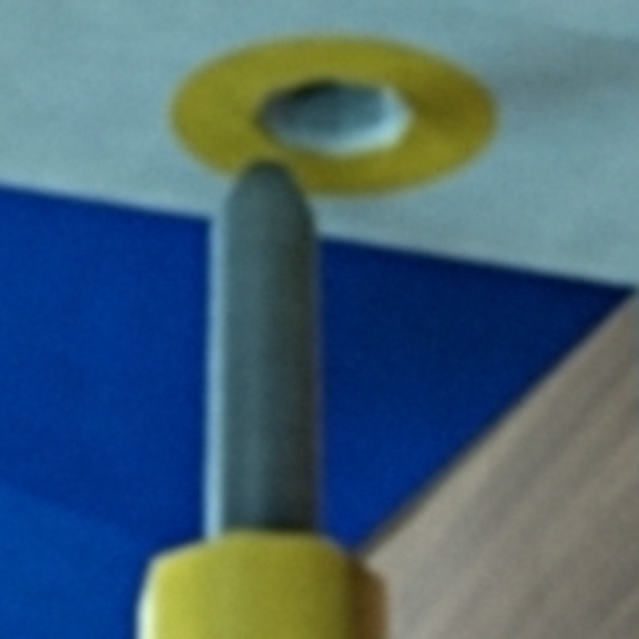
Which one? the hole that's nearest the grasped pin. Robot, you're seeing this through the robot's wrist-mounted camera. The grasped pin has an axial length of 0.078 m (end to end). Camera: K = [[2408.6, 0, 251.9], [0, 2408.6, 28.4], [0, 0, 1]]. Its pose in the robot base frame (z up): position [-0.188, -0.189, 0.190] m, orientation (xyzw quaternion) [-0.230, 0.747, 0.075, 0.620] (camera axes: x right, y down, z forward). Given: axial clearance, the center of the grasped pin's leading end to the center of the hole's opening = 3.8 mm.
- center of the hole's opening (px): (332, 121)
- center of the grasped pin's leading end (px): (266, 172)
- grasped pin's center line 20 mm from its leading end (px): (265, 389)
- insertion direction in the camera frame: [0.03, -0.85, 0.53]
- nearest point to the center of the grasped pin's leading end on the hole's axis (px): (332, 163)
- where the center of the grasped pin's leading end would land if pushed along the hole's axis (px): (267, 130)
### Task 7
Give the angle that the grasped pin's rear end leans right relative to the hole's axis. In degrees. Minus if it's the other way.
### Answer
1
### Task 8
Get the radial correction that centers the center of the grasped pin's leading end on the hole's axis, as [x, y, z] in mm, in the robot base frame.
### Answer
[-1.7, -2.6, -4.5]
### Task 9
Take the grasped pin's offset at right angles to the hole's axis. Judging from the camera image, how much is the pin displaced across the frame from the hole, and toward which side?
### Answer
5 mm toward the left
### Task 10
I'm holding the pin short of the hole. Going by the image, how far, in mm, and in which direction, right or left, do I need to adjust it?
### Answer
5 mm, right
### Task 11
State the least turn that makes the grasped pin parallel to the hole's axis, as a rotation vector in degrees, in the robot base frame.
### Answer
[-1, -1, -9]
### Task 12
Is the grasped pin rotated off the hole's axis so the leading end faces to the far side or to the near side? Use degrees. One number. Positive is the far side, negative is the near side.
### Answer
9
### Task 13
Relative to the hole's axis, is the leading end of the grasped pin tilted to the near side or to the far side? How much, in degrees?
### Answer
9° to the far side
